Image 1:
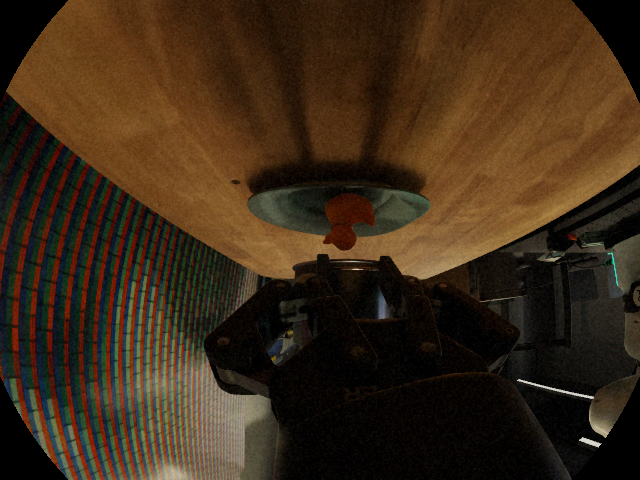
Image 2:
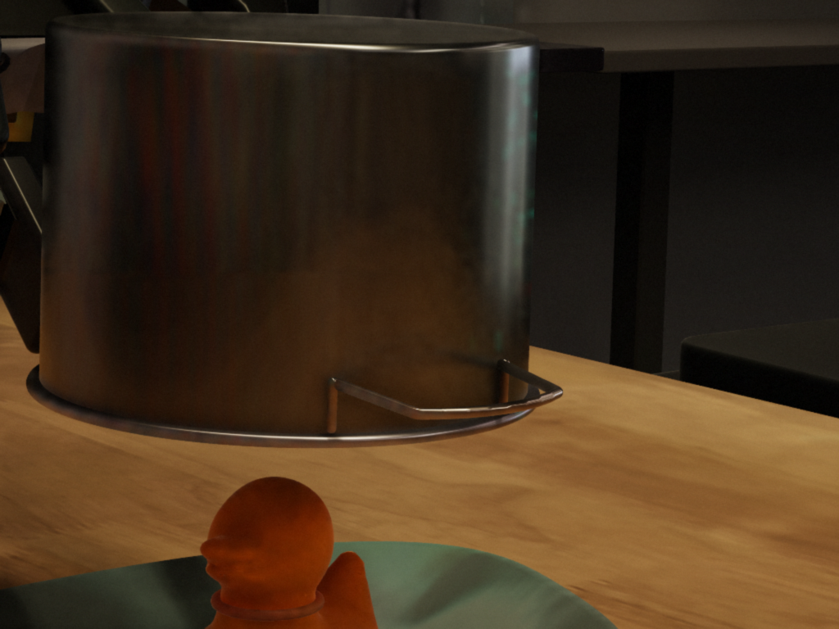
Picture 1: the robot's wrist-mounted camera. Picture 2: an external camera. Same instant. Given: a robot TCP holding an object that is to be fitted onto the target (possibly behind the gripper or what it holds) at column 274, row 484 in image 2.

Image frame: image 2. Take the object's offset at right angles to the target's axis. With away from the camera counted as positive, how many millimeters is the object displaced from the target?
-1.9 mm
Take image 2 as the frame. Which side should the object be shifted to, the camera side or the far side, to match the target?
The far side, 1.9 mm.
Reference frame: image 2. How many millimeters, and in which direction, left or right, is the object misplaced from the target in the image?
1.5 mm, right
